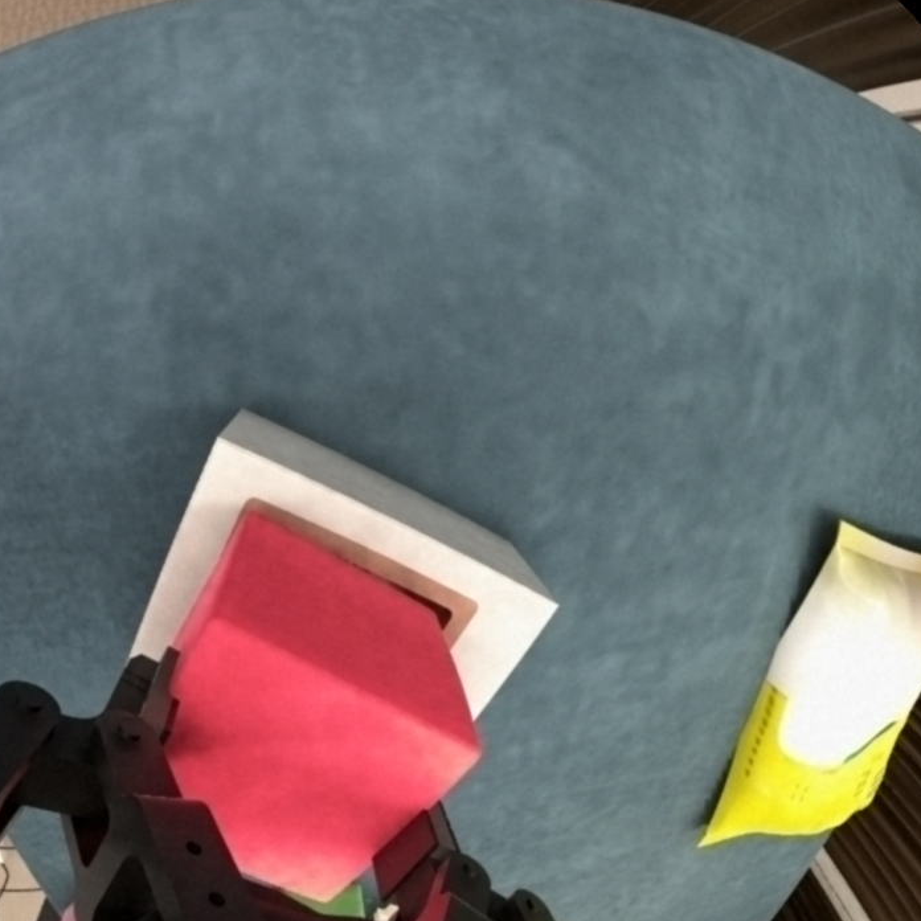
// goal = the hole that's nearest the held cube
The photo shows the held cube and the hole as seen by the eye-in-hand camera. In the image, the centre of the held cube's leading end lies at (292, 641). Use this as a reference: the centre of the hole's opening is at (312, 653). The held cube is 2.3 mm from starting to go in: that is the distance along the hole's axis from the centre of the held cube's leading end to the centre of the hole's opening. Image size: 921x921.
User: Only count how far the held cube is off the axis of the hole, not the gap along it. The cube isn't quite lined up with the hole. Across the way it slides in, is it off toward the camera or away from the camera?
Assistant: toward
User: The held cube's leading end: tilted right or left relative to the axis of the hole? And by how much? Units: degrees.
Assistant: 0 degrees
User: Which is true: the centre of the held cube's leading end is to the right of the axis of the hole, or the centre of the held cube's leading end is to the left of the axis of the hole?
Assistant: Left
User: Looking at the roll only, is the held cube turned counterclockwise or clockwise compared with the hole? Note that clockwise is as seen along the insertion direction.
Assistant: Clockwise
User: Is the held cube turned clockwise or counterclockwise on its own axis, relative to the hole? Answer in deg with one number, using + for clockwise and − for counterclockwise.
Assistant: 5
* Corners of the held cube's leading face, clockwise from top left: (250, 506), (436, 611), (326, 748), (159, 668)
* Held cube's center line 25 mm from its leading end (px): (288, 685)
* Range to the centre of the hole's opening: 20.0 cm
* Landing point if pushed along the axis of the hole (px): (292, 638)
